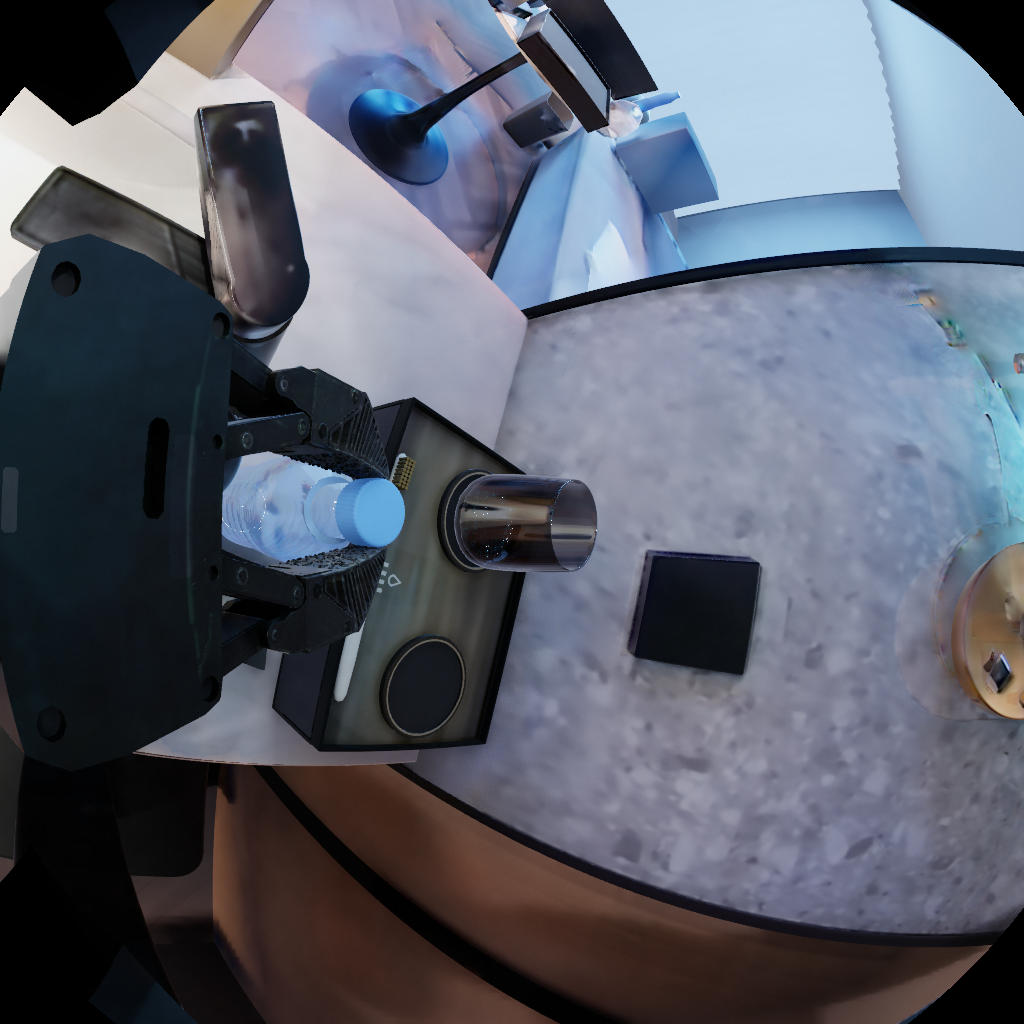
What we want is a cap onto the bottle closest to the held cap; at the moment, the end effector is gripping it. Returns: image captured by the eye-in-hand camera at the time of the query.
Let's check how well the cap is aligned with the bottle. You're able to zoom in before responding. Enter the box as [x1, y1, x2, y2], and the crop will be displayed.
[290, 460, 400, 570]
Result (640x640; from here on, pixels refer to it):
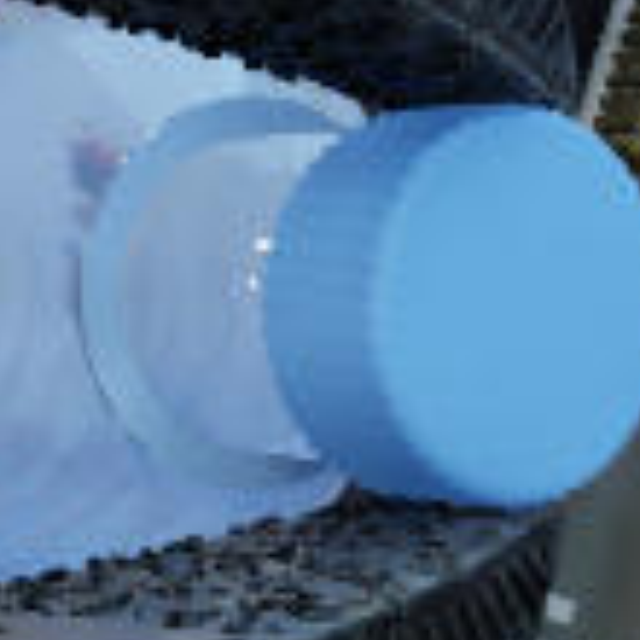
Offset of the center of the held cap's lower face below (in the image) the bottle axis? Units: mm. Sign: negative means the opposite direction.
+0.3
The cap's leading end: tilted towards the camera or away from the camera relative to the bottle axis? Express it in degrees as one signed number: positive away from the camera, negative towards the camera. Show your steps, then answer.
If it were straight, the cap would be seen about 32° from end-on
It's seen about 38° from end-on
Its rear end leans 38 - 32 = 6° away from the camera, so its leading end points towards the camera
Final answer: -6
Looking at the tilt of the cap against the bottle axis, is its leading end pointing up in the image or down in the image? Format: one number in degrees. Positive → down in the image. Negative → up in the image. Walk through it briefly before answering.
Leading end at [417, 304]
10 mm back along its center line: [498, 305]
If it were straight, that would be at [486, 307]
The difference has a component of 2.1 px up in the image
At about 13.3 px/mm, that's 2.1 / 13.3 = 0.2 mm
Its rear end leans asin(0.2 / 10) = 1° that way, so its leading end points down in the image
Final answer: +1
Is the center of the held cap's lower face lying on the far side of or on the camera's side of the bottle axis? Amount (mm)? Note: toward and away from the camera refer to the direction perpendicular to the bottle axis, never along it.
6.9 mm to the far side
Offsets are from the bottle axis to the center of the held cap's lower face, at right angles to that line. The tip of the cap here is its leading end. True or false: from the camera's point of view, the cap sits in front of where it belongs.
False
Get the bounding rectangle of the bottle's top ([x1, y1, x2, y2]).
[176, 132, 454, 459]
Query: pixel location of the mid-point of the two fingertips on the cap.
[501, 306]
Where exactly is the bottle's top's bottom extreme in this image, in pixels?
[313, 460]
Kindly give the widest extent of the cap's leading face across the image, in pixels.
388
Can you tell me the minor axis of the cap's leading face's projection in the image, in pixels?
297
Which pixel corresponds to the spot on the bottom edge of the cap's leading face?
[412, 498]
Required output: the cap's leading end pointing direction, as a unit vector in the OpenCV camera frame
[-0.84, -0.01, 0.54]
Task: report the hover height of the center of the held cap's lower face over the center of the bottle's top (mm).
3.6
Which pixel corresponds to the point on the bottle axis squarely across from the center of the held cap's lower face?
[342, 297]
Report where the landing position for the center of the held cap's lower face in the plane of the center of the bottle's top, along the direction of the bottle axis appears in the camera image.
[393, 302]
